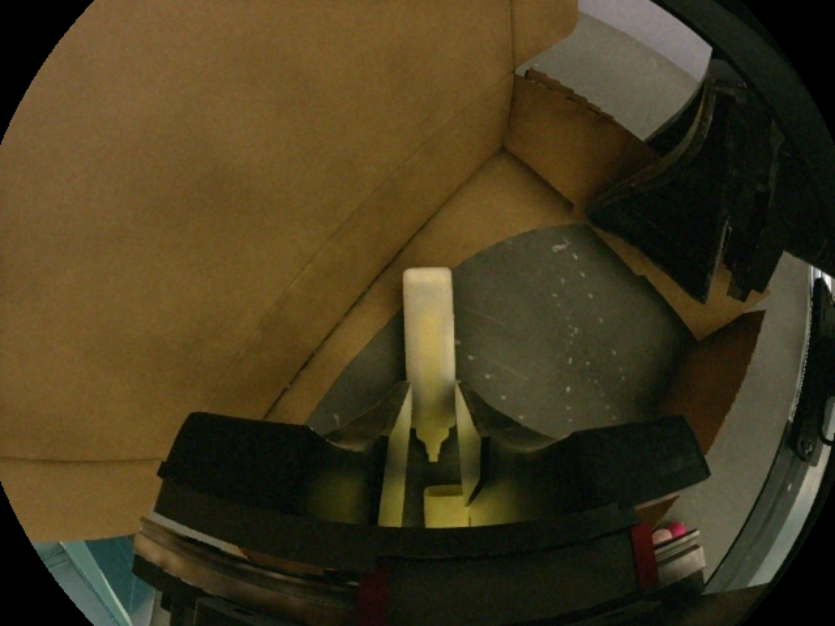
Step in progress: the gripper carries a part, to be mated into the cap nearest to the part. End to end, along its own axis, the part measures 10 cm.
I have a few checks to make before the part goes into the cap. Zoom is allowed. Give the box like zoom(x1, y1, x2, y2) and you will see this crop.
zoom(370, 390, 510, 530)
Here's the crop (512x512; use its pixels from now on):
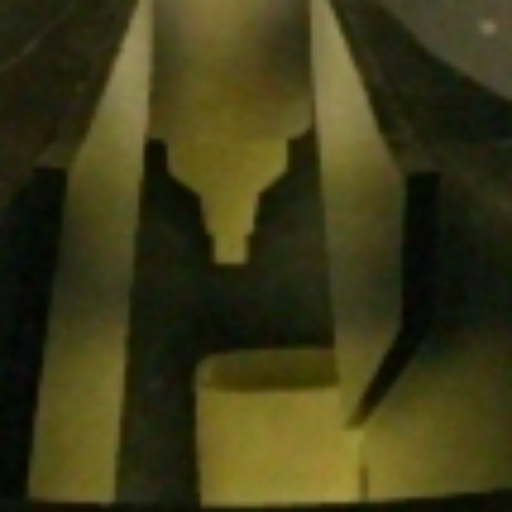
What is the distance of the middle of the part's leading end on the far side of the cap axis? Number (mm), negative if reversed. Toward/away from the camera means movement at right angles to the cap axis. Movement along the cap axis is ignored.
6.3
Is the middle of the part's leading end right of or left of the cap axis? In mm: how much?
6.6 mm left
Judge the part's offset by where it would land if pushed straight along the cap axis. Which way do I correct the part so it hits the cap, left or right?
right
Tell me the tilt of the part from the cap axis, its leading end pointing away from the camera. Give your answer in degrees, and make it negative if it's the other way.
11.2
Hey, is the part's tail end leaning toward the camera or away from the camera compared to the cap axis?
toward
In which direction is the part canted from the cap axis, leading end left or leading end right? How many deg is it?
0.5° left
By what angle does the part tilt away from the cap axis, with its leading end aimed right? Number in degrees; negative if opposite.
-0.5
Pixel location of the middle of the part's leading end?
(230,260)
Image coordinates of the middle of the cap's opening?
(278,369)
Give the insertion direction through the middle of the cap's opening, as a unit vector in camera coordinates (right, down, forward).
[0.04, 0.99, -0.14]
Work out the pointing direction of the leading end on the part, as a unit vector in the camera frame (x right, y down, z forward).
[0.04, 1.00, 0.06]
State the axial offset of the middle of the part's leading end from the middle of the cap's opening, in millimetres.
15.3
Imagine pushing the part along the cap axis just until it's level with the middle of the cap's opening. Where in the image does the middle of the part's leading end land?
(233,353)
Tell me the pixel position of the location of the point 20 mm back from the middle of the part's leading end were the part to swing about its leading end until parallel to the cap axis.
(226,130)
